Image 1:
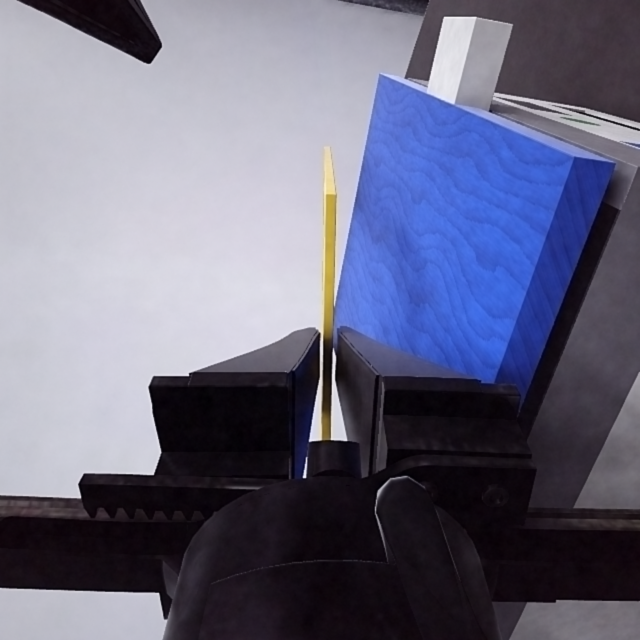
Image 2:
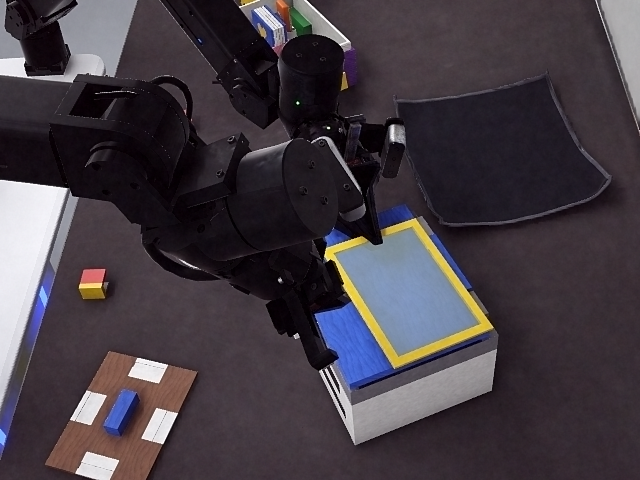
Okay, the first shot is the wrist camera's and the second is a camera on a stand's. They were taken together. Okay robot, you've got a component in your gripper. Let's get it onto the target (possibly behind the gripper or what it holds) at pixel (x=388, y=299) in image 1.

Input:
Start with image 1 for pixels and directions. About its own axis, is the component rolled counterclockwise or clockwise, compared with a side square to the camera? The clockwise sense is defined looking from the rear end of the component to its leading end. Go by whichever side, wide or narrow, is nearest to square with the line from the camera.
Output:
Clockwise
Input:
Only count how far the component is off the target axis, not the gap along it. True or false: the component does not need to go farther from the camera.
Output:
True
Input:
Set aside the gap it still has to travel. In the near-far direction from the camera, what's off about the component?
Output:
It's too far from the camera.
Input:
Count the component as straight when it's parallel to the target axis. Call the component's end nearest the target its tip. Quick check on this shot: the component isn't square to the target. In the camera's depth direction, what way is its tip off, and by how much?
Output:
Toward the camera, 10°
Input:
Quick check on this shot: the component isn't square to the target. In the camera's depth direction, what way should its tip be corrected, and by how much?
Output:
Away from the camera, 10°
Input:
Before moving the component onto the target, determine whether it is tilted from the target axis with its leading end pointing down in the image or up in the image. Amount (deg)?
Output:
Up, 5°
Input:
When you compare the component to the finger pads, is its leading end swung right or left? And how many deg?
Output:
Unclear from this view: somewhere between 72° right and 104° right. I'd look again from closer, or from another side.
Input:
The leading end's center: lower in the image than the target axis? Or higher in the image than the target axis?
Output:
Higher
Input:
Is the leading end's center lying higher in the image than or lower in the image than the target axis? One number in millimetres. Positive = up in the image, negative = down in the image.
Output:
2.0
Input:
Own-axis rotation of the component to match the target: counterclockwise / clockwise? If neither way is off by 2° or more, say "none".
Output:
Clockwise
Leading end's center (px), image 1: (330, 288)
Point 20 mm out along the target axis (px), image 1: (337, 294)
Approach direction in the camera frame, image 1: [0.98, 0.09, 0.18]
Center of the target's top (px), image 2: (383, 284)
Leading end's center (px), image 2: (405, 289)
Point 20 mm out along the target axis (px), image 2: (383, 271)
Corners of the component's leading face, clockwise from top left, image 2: (321, 251), (414, 220), (492, 329), (394, 369)
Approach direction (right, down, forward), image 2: [0.08, 0.67, 0.74]
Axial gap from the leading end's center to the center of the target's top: 17.6 mm
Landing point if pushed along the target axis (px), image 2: (405, 301)
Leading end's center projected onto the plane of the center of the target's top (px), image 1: (369, 292)
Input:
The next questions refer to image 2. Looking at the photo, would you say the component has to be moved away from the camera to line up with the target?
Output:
Yes
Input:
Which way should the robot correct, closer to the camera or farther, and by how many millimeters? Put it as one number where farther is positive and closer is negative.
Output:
+20.9 mm
